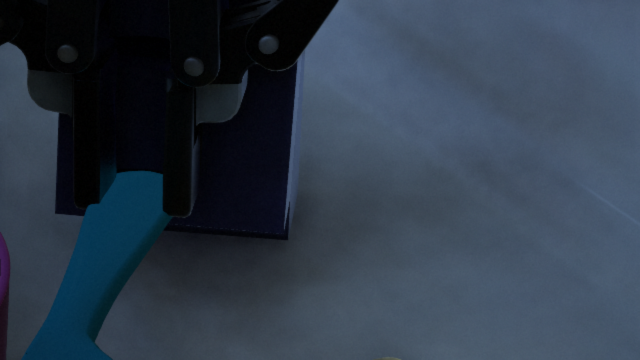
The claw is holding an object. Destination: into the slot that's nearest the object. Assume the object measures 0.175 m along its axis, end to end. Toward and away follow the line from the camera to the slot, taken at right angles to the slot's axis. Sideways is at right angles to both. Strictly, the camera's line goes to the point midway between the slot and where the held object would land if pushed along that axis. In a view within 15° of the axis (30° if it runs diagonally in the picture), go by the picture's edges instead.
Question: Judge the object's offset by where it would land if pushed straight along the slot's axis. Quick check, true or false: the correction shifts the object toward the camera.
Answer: False
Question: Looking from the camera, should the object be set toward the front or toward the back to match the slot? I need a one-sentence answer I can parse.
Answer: It should be set toward the back.
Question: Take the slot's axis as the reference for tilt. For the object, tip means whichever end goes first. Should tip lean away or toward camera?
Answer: away
